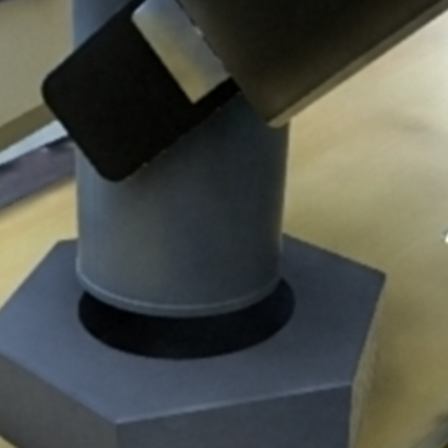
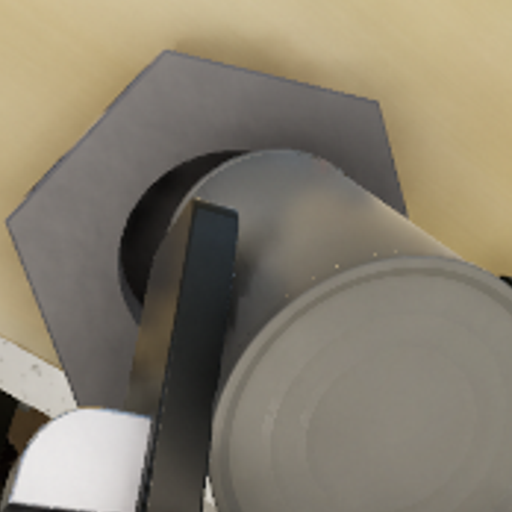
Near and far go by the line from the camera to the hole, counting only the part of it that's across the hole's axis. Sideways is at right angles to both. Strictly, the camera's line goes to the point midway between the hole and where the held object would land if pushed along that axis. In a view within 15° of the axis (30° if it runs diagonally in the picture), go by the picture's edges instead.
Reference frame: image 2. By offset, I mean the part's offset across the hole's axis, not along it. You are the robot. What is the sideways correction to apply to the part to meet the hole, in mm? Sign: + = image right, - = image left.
-7 mm
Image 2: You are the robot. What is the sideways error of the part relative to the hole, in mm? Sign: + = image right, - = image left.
+7 mm
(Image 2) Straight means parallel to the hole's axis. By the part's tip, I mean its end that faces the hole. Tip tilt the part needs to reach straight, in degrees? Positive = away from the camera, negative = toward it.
+4°
